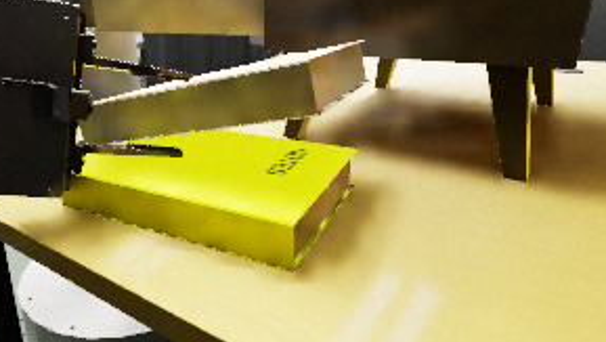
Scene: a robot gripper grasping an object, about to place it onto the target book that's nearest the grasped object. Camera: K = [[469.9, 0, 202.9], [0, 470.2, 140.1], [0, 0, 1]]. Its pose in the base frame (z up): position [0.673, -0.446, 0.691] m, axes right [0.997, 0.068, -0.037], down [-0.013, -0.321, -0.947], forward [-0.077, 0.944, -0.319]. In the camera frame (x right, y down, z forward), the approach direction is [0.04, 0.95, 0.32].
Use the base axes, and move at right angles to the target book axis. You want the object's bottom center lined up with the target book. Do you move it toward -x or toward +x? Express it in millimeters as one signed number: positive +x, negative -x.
-19.8
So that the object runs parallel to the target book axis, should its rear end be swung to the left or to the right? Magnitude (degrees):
Right, 11°
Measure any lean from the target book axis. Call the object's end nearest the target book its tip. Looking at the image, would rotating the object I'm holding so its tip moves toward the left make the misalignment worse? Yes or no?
No
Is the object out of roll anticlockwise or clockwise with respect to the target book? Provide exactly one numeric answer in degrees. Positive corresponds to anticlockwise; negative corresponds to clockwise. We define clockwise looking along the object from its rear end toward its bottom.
0
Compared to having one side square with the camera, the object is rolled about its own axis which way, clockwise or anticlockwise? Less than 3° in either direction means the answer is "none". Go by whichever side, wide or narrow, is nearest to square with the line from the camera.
Clockwise
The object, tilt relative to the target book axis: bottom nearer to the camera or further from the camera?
Nearer
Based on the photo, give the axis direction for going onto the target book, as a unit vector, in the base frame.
[0.00, 0.00, -1.00]
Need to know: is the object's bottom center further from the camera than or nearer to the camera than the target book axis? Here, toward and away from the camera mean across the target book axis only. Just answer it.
Further
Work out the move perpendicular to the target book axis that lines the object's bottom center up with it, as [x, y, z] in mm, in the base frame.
[-19.8, -22.8, 0.0]
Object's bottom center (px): (229, 113)
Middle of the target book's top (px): (209, 158)
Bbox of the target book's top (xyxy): [56, 121, 357, 224]
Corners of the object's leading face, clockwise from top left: (85, 147), (180, 112), (372, 80), (318, 116)
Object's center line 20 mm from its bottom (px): (225, 94)
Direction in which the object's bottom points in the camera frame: [0.22, 0.96, 0.16]
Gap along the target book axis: 38.2 mm
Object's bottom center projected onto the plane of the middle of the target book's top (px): (230, 149)
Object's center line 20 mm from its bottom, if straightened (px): (229, 94)
